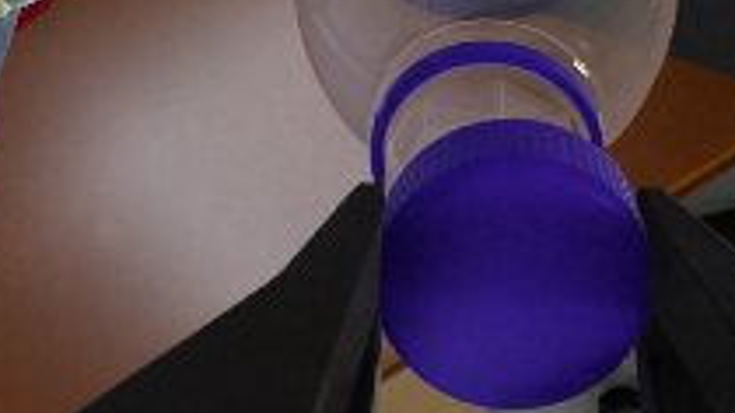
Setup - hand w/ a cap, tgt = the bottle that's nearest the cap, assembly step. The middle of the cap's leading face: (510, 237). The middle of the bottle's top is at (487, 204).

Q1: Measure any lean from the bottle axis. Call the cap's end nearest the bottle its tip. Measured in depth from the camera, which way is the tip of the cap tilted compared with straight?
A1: Away from the camera
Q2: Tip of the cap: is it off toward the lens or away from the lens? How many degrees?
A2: Away from the lens, 4°
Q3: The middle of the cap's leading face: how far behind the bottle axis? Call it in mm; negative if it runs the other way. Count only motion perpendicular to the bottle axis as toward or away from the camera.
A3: 0.0
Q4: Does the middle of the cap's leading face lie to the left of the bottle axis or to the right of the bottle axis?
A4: right
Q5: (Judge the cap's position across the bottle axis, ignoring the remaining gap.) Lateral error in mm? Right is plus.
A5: 2.5 mm
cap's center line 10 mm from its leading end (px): (514, 287)
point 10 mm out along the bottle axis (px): (487, 256)
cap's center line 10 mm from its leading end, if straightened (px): (512, 293)
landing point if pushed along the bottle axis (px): (508, 203)
